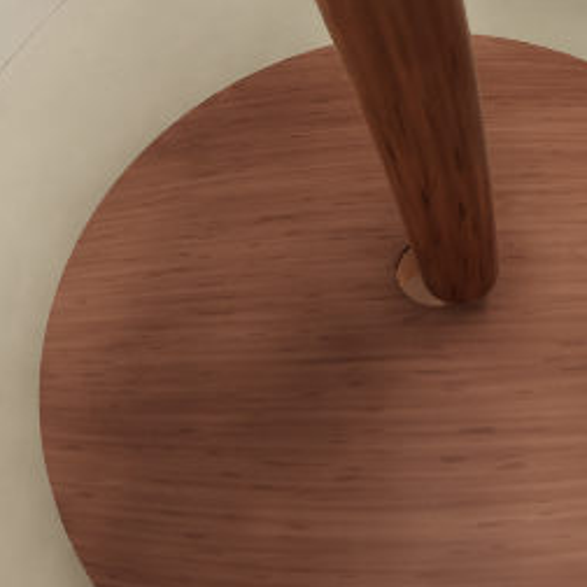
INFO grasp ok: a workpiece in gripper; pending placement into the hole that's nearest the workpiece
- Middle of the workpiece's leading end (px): [459, 270]
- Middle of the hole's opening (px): [436, 269]
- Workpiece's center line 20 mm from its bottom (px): [442, 185]
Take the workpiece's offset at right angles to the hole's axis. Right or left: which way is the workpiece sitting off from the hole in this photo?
right
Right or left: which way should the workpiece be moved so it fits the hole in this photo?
left
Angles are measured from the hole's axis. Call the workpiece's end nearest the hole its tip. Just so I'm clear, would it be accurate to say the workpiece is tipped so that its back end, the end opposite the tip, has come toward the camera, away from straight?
Yes
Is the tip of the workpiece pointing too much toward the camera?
No
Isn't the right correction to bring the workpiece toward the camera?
No
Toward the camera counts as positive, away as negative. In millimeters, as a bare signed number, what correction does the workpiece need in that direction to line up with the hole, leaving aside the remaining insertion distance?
-2
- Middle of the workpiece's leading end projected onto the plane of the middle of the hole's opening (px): [458, 283]
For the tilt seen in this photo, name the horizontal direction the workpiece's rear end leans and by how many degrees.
Left, 8°
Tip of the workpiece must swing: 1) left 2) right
1
